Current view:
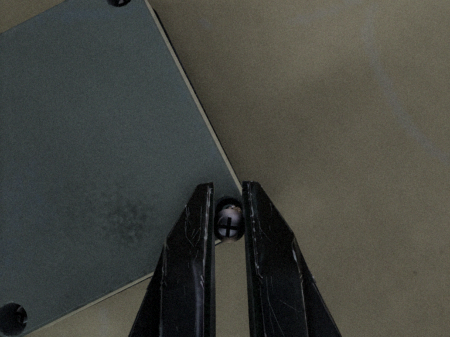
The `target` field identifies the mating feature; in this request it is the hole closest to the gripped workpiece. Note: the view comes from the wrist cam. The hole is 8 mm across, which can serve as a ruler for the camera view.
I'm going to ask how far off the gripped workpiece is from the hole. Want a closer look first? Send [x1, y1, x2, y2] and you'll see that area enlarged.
[180, 160, 280, 260]
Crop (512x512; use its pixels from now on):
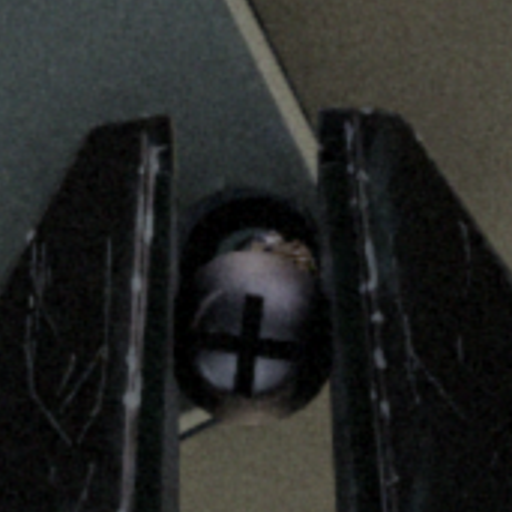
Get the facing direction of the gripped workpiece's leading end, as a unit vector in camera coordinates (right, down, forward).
[0.06, -0.04, 1.00]
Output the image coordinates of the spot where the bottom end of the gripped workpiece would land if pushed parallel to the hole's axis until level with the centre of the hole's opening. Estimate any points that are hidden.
(276, 271)
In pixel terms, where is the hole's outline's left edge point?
(160, 268)
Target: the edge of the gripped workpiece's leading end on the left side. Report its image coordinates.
(232, 271)
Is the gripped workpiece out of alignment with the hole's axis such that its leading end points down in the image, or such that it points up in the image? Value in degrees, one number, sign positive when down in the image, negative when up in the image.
-8
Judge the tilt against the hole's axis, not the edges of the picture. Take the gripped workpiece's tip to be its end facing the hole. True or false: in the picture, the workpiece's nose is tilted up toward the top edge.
True
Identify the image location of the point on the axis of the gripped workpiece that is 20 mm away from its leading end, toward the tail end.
(253, 331)
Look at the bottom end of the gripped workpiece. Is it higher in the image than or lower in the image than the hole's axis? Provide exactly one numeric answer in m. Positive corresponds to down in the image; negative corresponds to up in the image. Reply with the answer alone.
0.0002
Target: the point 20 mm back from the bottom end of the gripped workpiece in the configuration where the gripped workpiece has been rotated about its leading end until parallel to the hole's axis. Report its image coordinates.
(249, 265)
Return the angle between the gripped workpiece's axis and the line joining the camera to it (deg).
8°
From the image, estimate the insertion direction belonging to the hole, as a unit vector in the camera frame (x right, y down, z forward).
[0.07, 0.10, 0.99]
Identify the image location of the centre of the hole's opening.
(241, 268)
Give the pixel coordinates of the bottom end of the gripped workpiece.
(275, 271)
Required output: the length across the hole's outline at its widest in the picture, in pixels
163 px
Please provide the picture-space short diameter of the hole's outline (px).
158 px
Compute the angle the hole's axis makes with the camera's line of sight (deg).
4°
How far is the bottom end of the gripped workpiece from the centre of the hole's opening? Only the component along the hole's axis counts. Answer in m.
Hard to tell when looking along the axis: roughly 0.0000 to 0.0080 m. A side view would help.
